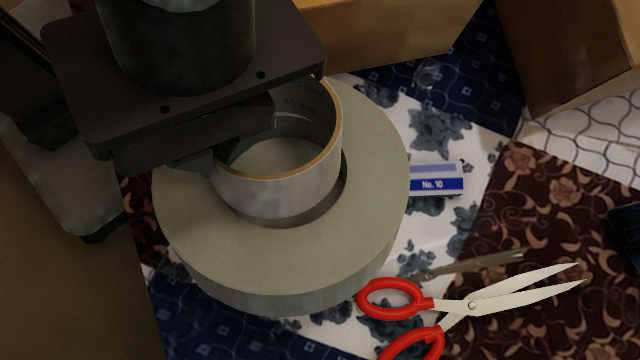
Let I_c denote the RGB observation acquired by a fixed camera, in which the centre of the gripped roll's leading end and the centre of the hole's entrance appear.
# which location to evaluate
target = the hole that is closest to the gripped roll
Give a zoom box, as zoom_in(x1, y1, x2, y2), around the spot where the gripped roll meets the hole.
zoom_in(180, 80, 450, 350)
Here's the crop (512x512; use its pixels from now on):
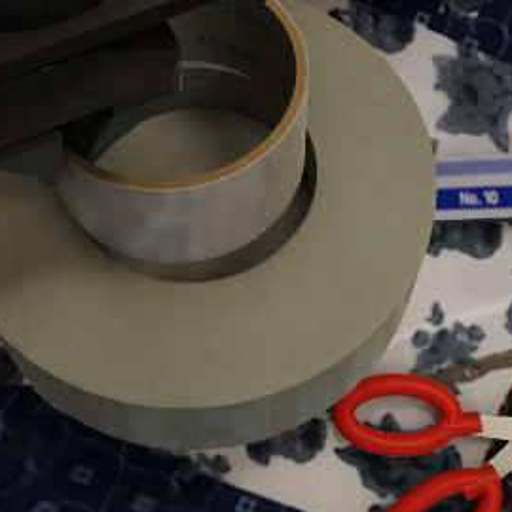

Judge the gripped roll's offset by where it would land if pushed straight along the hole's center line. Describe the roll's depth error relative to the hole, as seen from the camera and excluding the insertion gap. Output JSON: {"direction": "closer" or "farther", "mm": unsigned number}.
{"direction": "farther", "mm": 2.8}

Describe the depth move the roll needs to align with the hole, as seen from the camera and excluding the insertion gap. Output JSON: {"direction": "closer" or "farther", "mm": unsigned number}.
{"direction": "closer", "mm": 2.8}

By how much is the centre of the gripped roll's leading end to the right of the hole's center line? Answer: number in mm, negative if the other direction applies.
-3.2

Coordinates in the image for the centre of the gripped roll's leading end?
[180, 151]

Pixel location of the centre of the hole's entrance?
[192, 168]

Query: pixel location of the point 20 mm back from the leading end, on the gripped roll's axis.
[175, 117]

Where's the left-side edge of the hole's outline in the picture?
[67, 184]

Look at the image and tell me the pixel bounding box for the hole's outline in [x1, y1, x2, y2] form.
[67, 68, 316, 282]

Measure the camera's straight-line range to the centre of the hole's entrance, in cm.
33.6 cm

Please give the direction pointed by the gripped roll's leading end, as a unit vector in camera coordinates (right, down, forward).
[0.01, 0.50, 0.86]

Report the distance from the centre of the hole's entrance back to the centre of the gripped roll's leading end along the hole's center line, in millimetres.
7.6

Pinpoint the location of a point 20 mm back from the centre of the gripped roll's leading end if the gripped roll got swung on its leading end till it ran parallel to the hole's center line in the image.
[176, 118]

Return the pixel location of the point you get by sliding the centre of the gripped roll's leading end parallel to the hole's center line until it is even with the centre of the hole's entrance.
[182, 162]
